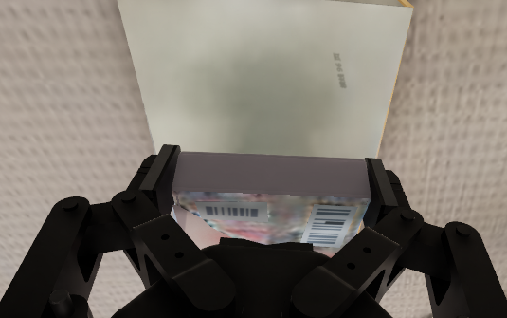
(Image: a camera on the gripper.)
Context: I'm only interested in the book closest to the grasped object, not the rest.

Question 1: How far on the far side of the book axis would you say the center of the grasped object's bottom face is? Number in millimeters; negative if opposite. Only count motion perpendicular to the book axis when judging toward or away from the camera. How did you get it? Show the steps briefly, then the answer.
Leading end at (263, 220), book at (264, 169)
Gap along the axis ≈ 37.3 mm
Pushed straight on, it lands at (263, 180)
Its miss has a component of 11.2 px further from the camera
Scale that way ≈ 1.24 px/mm
Offset = 11.2 / 1.24 = 9.0 mm
Answer: 9.0
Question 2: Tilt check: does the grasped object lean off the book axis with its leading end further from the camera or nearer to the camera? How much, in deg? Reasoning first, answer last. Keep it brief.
If it were straight, the grasped object would be seen about 44° from end-on
It's seen about 60° from end-on
Its rear end leans 60 - 44 = 16° further from the camera, so its leading end points nearer to the camera
Answer: Nearer, 16 deg
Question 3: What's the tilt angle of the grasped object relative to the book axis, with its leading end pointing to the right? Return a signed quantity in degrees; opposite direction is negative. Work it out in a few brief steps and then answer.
Leading end at (263, 220)
10 mm back along its center line: (262, 235)
If it were straight, that would be at (262, 232)
The difference has a component of 0.3 px to the left
At about 1.78 px/mm, that's 0.3 / 1.78 = 0.2 mm
Its rear end leans asin(0.2 / 10) = 1° that way, so its leading end points to the right
Answer: 1
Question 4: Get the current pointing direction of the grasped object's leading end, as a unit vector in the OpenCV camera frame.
[0.03, -0.83, 0.56]
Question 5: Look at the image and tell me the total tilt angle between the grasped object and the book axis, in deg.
17 deg
